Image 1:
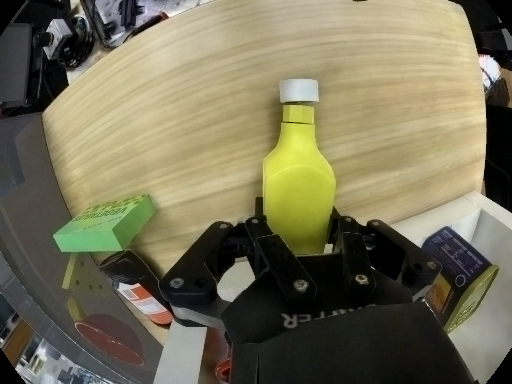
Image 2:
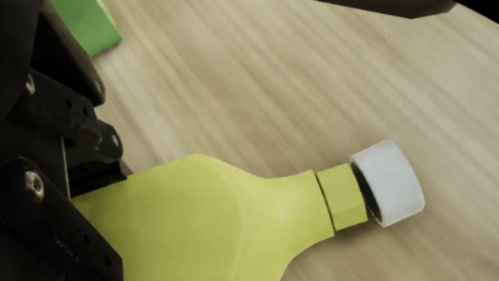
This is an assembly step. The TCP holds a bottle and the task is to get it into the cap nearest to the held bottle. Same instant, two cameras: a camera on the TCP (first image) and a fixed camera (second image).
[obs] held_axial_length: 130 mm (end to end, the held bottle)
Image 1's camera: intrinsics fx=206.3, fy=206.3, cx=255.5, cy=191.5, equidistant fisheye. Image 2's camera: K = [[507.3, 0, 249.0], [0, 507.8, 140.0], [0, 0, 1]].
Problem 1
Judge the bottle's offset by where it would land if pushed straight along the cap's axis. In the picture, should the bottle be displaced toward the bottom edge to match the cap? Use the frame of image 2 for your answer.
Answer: Yes
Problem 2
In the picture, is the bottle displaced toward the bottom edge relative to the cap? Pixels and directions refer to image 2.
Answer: No
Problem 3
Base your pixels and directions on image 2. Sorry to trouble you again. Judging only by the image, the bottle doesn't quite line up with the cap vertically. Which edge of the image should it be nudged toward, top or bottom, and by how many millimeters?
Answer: Bottom, 1.6 mm
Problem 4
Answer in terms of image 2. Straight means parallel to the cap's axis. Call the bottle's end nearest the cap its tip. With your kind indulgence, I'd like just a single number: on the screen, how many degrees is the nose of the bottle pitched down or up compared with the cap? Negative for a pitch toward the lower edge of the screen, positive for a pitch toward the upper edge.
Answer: -6°
